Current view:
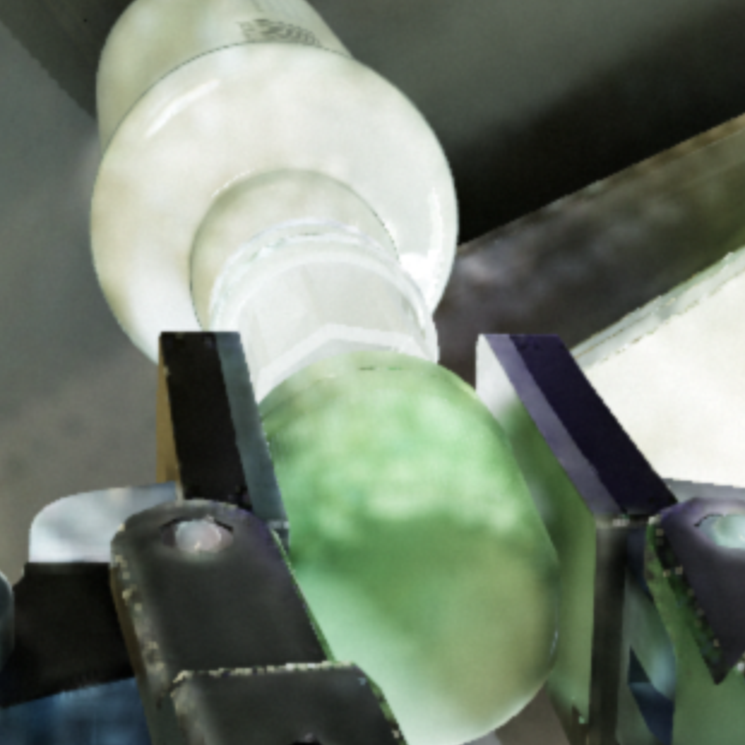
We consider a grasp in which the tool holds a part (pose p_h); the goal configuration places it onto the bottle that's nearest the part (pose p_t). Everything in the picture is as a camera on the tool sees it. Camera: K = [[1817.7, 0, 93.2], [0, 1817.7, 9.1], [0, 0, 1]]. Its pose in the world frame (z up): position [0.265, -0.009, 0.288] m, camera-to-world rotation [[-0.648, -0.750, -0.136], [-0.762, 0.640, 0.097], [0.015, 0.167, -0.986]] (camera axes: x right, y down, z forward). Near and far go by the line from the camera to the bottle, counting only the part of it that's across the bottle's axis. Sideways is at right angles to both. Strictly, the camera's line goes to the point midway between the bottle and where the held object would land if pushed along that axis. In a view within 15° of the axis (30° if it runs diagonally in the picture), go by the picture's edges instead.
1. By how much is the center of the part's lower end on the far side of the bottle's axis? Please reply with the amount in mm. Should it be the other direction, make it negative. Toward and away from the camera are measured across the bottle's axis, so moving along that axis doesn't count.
+0.1
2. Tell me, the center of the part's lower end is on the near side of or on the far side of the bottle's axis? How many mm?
far side, 0.1 mm
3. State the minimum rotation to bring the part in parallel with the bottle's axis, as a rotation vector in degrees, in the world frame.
[5, 6, 0]
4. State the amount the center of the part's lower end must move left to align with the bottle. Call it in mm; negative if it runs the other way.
-0.3
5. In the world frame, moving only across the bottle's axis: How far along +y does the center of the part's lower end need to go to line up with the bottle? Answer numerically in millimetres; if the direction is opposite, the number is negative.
-0.3
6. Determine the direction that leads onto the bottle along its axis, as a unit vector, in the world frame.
[0.00, 0.00, -1.00]
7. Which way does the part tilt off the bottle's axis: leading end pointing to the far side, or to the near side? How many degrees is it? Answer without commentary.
near side, 7°
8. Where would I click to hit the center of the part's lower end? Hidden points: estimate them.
[366, 472]
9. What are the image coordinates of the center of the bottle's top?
[351, 423]
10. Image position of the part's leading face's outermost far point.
[410, 582]
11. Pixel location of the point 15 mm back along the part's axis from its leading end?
[396, 570]
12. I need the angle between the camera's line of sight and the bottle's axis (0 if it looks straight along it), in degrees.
24°
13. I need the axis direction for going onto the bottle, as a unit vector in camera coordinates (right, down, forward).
[-0.01, -0.17, 0.99]
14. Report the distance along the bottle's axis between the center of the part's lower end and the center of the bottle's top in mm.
10.9 mm
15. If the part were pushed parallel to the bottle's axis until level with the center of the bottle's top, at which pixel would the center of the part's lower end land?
[348, 425]
